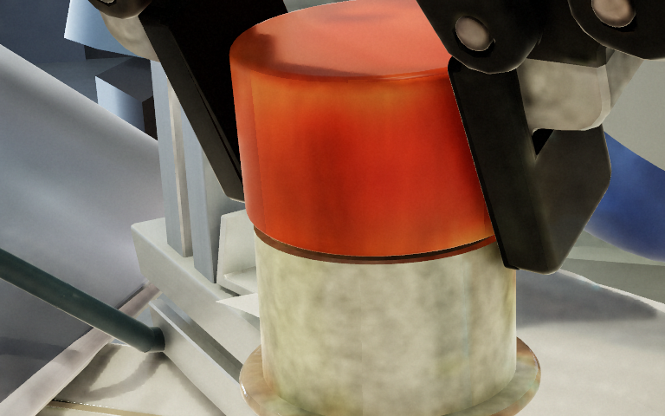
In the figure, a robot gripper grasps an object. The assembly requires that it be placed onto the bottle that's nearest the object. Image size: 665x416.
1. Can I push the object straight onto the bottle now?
Not yet. Swing the object's back end 4.1 degrees away from the camera, pivoting on its lower end. Shift the object 1 mm left and 3 mm towards the camera. Then guide it straight on.

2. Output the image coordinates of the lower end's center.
[391, 196]

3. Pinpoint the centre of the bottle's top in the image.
[384, 218]

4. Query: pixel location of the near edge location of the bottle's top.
[385, 264]

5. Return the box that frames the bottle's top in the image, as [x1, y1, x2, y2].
[254, 179, 516, 264]

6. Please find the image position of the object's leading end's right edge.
[538, 187]

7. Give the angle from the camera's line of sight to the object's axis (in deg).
68.0 degrees

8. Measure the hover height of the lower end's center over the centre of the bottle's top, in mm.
2 mm

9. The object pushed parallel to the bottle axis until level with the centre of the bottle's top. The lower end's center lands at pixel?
[392, 210]

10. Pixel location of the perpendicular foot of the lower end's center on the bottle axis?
[383, 203]
